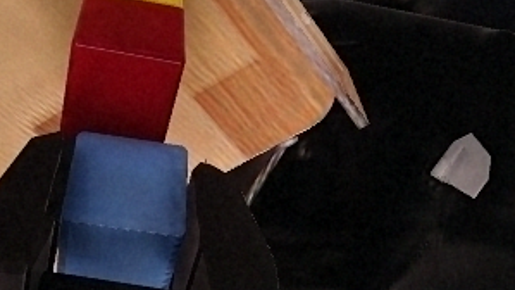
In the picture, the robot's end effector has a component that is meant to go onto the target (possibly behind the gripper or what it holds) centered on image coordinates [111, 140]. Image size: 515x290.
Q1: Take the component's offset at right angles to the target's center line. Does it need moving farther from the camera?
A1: No.

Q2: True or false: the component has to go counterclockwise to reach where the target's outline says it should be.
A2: False.

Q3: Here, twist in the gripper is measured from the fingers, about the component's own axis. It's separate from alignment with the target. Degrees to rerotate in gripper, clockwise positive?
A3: +2°

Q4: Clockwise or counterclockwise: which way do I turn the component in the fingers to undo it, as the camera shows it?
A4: clockwise

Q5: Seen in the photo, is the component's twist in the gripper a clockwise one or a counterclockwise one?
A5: It's a counterclockwise twist.

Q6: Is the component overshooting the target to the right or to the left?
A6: right

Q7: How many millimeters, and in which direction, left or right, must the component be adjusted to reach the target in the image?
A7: 5.4 mm, left

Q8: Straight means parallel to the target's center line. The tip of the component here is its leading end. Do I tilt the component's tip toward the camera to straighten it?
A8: No.
